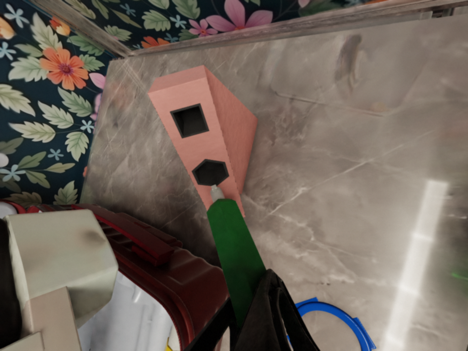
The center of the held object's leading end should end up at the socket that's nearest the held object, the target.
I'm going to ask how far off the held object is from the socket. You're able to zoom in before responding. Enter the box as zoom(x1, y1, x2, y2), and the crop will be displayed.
zoom(140, 100, 360, 320)
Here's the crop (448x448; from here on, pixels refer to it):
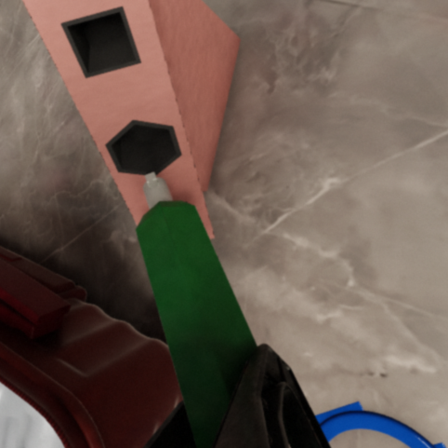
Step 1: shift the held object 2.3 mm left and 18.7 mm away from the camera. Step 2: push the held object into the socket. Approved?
No. That move goes the wrong way. Swing the held object's back end 9° left and 3° towards the camera, pivoting on its leading end. Shift the held object 2.3 mm left and 18.7 mm towards the camera. Then push it straight in.
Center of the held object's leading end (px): (154, 185)
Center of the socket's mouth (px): (144, 150)
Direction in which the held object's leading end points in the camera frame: [-0.33, -0.66, 0.68]
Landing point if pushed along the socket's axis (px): (153, 177)
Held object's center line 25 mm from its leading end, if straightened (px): (160, 225)
